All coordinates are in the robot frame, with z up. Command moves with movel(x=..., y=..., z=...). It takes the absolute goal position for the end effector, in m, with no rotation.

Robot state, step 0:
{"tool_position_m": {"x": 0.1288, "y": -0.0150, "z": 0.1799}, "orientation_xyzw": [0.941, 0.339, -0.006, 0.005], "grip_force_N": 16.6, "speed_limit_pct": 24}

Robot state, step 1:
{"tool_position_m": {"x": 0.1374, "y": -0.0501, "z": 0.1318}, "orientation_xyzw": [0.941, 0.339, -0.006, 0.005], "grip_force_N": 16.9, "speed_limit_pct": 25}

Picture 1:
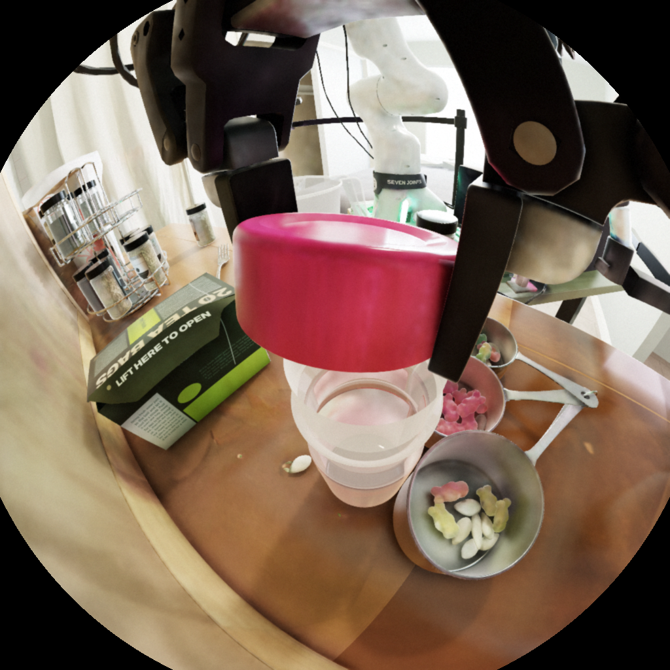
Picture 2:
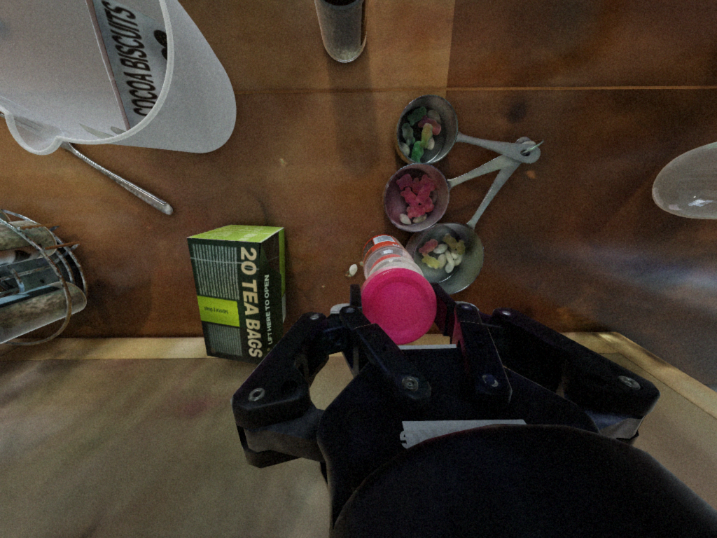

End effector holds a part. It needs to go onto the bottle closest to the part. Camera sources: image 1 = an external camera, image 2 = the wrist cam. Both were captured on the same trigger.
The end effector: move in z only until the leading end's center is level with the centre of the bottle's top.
movel(x=0.1374, y=-0.0501, z=0.1023)

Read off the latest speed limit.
25%
